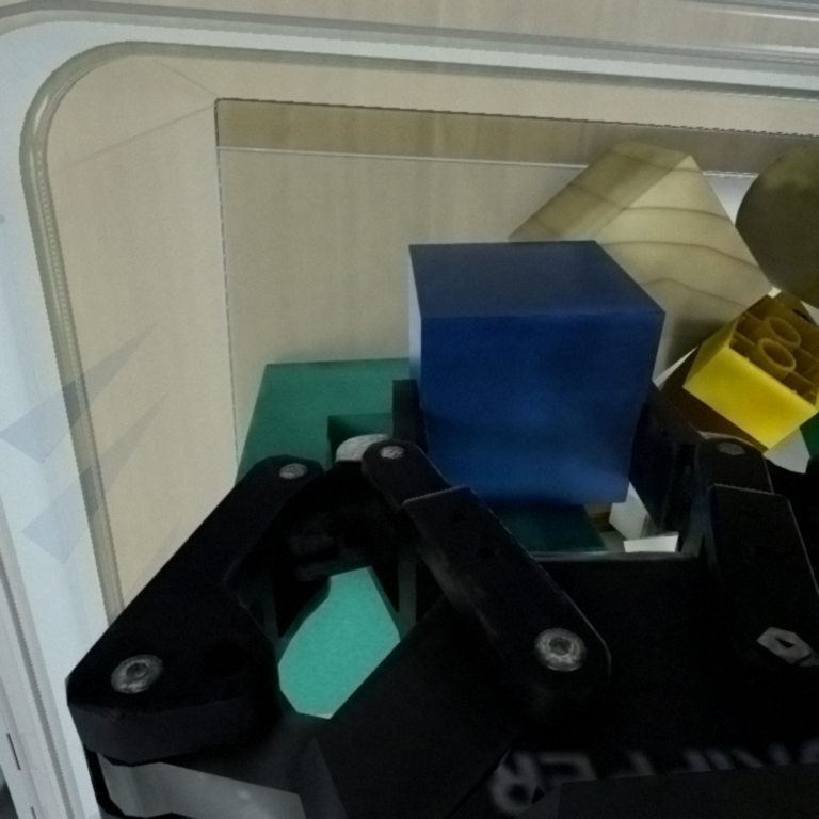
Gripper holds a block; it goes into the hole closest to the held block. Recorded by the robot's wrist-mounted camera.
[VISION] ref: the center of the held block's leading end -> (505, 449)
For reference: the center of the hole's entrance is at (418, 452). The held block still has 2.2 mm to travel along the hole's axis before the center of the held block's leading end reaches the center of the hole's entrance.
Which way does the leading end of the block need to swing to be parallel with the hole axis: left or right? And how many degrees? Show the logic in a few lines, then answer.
Leading end at (505, 449)
50 mm back along its center line: (520, 281)
If it were straight, that would be at (517, 276)
The difference has a component of 1.5 px right
At about 4.1 px/mm, that's 1.5 / 4.1 = 0.4 mm
Its back end leans asin(0.4 / 50) = 0° that way
Answer: 0 degrees
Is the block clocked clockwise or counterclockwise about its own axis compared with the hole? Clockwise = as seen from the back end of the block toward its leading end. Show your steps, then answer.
Across its leading end, its midline runs from (414, 452) to (596, 446)
Matched to the hole, that would run from (414, 455) to (594, 444)
So it's rolled about 2° clockwise
Answer: clockwise
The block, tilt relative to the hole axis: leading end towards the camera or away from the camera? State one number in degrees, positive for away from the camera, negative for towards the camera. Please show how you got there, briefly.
If it were straight, the block would be seen about 59° from end-on
It's seen about 55° from end-on
Its back end leans 59 - 55 = 4° towards the camera, so its leading end points away from the camera
Answer: 4
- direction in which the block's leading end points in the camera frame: [0.01, 0.85, 0.52]
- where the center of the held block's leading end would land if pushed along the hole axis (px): (505, 456)
